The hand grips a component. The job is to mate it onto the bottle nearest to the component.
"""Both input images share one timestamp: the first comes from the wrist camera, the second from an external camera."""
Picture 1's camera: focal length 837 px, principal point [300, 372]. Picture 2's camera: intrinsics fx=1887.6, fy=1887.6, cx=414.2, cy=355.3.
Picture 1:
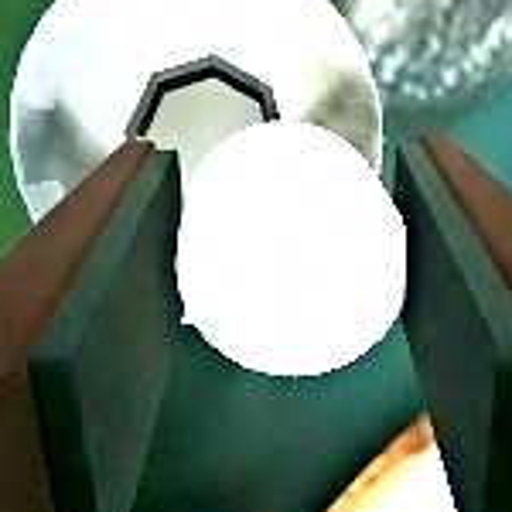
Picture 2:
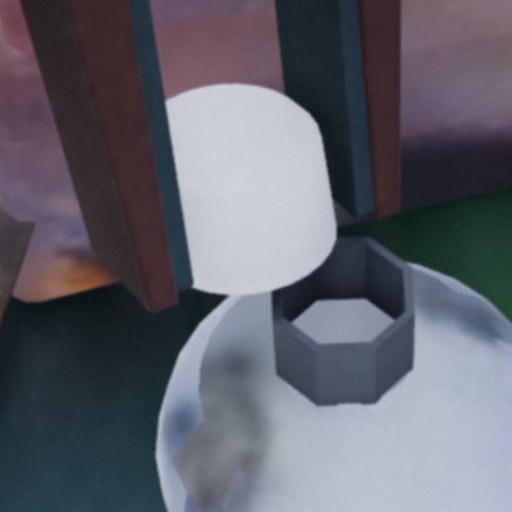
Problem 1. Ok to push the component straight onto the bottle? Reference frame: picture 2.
No. Swing the component's top 12.1° toward the viewer, pivoting on its bottom. Shift the component 14.6 mm to the right and 5.6 mm toward the viewer. Then push it straight on.
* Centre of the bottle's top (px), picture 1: [207, 141]
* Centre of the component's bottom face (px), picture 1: [285, 226]
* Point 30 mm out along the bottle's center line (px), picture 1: [203, 128]
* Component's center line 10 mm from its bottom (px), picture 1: [285, 246]
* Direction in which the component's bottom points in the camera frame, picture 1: [-0.02, -0.41, 0.91]
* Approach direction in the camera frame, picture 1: [-0.09, -0.22, 0.97]
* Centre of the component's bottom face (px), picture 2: [244, 234]
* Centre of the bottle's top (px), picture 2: [343, 291]
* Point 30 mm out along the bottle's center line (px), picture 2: [340, 164]
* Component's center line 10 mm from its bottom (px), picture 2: [238, 182]
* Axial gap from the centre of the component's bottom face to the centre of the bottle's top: 8.3 mm
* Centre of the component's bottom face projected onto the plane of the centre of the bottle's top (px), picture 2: [247, 268]
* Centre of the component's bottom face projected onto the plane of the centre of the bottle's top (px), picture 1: [280, 223]

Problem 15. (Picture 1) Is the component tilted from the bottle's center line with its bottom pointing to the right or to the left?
Right

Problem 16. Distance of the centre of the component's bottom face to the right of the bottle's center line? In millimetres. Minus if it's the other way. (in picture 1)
10.5

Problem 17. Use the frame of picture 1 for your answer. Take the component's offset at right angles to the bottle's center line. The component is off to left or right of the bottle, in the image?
Right
